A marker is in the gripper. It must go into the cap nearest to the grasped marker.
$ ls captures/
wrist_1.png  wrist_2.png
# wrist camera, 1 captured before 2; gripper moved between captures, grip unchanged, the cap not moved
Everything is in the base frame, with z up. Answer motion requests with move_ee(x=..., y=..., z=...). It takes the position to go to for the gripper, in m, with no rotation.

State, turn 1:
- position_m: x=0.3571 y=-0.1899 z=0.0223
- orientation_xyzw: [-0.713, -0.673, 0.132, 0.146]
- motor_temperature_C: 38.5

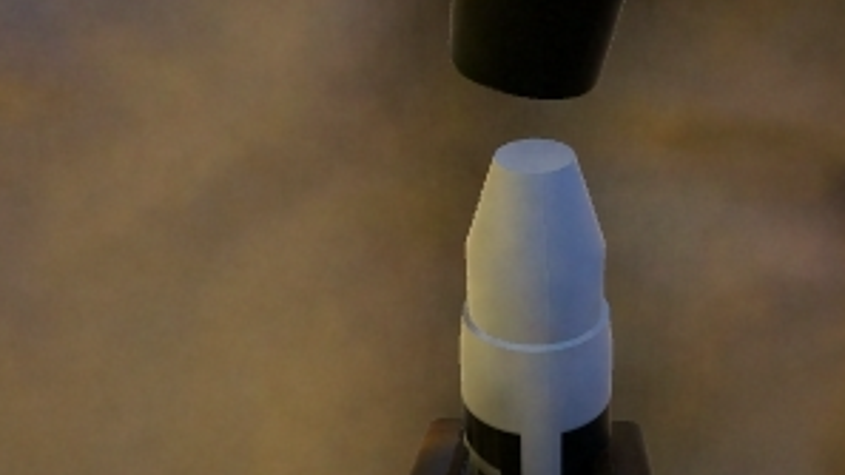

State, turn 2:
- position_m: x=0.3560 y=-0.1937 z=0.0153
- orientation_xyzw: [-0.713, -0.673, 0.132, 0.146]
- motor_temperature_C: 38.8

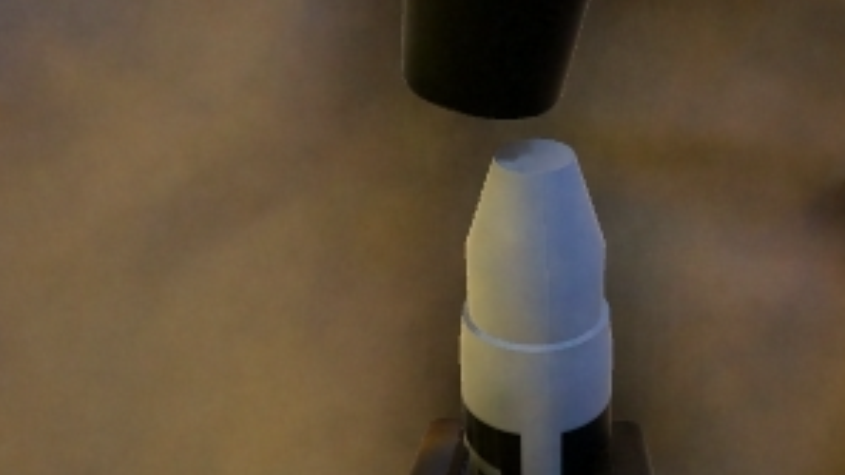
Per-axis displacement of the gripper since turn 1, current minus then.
x=-0.0011 y=-0.0038 z=-0.0070
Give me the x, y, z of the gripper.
x=0.3560 y=-0.1937 z=0.0153
